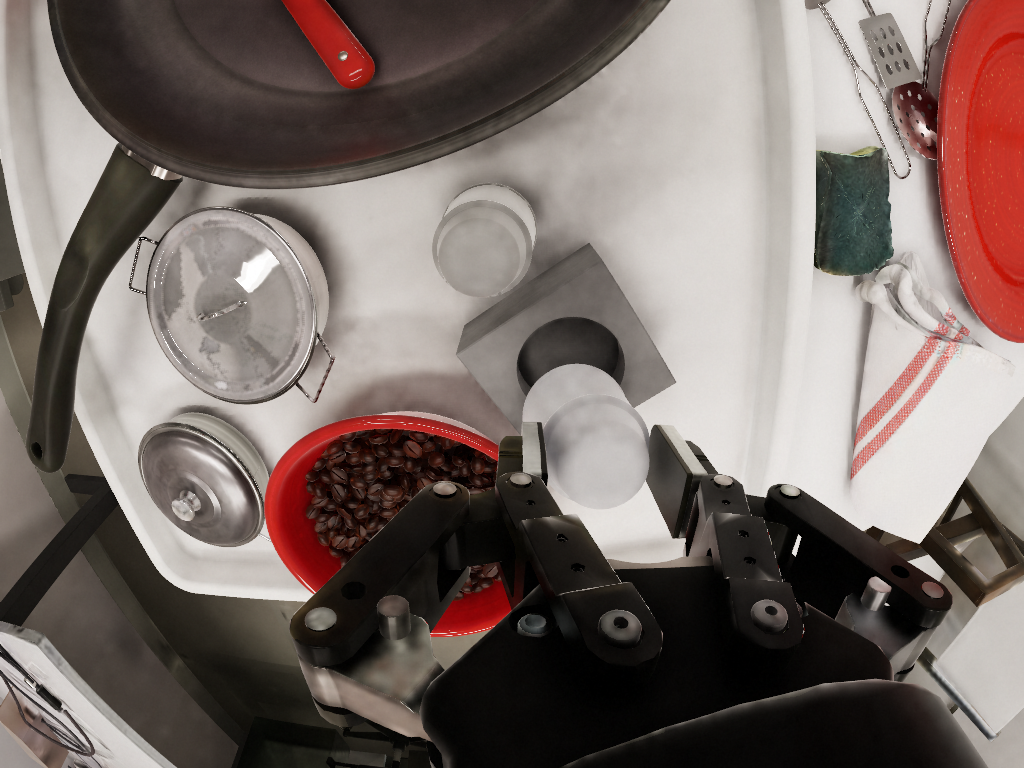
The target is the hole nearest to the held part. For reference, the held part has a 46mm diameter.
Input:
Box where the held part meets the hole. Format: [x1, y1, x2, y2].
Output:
[370, 190, 800, 620]
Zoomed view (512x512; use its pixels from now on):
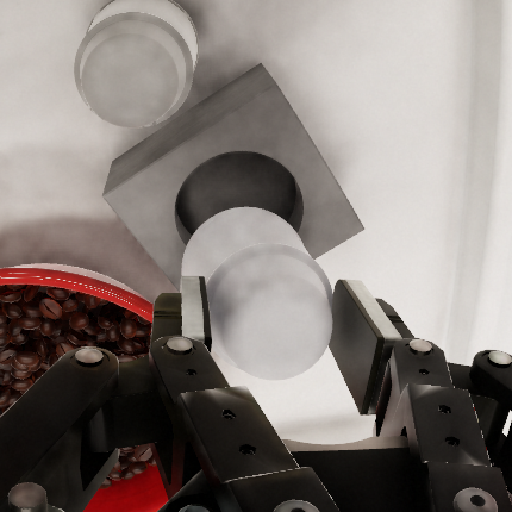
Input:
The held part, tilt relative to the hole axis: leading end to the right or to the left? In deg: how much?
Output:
left, 5°
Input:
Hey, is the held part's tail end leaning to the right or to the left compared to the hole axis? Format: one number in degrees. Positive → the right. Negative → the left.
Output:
5
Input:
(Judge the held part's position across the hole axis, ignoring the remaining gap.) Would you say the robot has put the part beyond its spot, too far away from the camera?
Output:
Yes
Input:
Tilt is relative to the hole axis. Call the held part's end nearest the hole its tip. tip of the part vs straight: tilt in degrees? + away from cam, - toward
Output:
+15°
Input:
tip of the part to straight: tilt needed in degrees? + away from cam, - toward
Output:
-15°
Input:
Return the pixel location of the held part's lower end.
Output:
(244, 269)
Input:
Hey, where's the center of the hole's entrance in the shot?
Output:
(239, 212)
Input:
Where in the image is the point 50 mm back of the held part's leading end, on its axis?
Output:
(268, 310)
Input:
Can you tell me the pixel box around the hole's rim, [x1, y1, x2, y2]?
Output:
[174, 151, 303, 269]
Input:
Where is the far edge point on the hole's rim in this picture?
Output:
(251, 268)
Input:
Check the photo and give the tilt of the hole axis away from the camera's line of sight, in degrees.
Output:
25°
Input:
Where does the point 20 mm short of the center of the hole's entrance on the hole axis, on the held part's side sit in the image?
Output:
(245, 236)
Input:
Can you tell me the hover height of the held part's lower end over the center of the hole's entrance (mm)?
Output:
13.7 mm
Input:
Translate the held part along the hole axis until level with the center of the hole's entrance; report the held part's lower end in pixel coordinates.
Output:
(241, 251)
